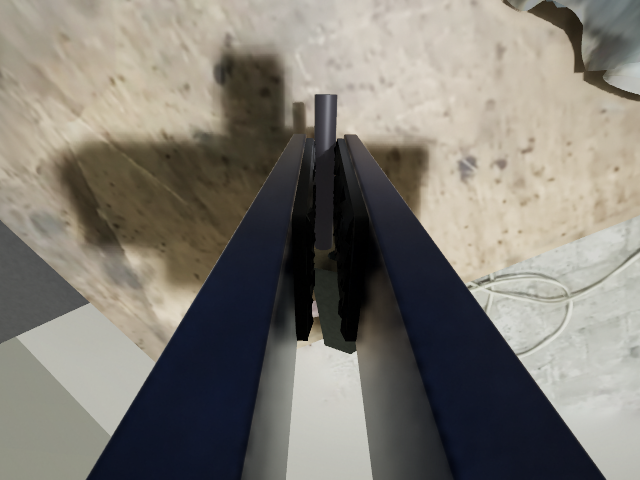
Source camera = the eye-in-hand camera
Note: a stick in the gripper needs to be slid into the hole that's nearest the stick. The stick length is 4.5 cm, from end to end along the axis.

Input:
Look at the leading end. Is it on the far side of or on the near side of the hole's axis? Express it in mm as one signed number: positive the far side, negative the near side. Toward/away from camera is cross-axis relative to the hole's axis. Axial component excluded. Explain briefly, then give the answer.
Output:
Leading end at (323,245), hole at (337,254)
Gap along the axis ≈ 3.1 mm
Pushed straight in, it lands at (324,253)
Its miss has a component of 2.9 px to the far side
Scale that way ≈ 1.53 px/mm
Offset = 2.9 / 1.53 = 1.9 mm
=> +1.9

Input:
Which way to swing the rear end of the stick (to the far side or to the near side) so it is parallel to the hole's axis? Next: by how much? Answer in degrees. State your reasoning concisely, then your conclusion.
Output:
Leading end at (323,245)
30 mm back along its center line: (325,153)
If it were straight, that would be at (308,154)
The difference has a component of 0.3 px to the near side
At about 0.71 px/mm, that's 0.3 / 0.71 = 0.4 mm
Its rear end leans asin(0.4 / 30) = 1° that way, so its leading end points to the far side
=> far side, 1°

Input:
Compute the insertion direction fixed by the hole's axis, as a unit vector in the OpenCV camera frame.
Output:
[0.14, 0.88, 0.46]
